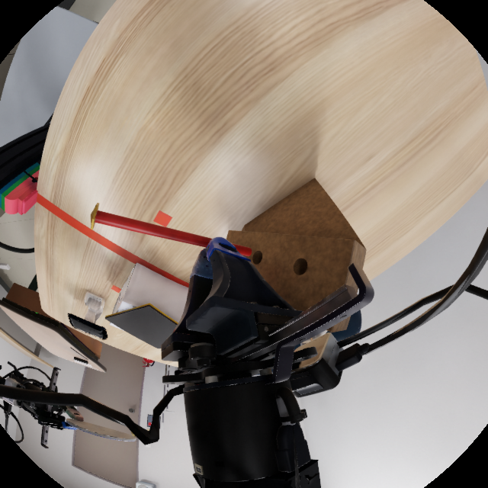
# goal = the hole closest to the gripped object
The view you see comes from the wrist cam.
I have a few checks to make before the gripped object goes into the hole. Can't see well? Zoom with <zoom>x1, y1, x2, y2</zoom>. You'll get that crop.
<zoom>210, 200, 310, 300</zoom>
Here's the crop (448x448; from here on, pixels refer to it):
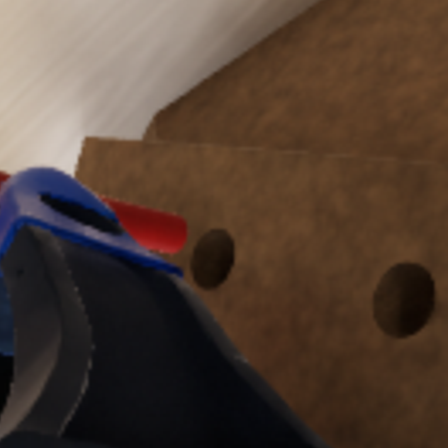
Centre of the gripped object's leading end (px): [182, 235]
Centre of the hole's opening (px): [212, 259]
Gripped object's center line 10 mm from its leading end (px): [144, 227]
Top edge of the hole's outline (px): [222, 228]
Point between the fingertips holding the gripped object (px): [28, 181]
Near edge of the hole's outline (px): [232, 265]
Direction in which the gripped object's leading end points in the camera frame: [0.76, 0.19, 0.62]
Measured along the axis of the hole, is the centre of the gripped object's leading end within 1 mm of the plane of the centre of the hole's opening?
No
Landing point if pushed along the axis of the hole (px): [209, 244]
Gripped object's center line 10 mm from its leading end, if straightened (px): [145, 223]
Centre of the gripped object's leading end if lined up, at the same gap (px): [185, 250]
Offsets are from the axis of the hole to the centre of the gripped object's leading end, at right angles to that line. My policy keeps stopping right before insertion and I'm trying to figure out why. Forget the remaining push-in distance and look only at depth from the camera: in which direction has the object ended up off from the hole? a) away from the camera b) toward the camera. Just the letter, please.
a
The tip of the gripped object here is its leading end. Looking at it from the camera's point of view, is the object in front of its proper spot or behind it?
behind
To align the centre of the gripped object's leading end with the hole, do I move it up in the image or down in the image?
Down
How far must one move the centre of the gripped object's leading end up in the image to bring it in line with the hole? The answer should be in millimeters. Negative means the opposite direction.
-3
